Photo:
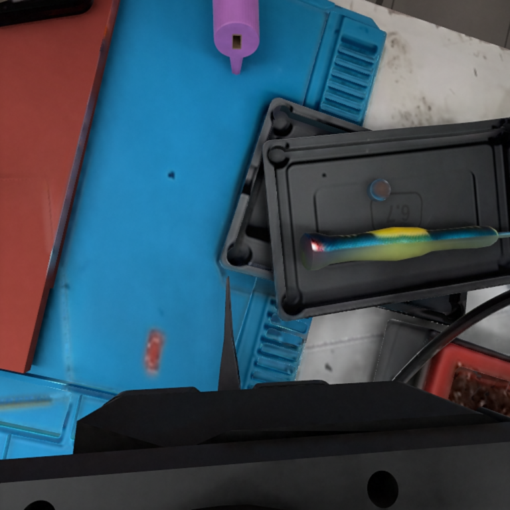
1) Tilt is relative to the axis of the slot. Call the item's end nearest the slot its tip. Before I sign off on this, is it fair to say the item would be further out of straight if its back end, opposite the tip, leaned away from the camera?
Yes

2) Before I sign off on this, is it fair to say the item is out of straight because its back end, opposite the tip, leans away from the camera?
Yes

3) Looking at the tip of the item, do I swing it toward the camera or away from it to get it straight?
Away

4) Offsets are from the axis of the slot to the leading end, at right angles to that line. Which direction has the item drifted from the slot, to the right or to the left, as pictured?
It has drifted to the left.

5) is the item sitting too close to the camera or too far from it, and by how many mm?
too close to the camera, 2.0 mm
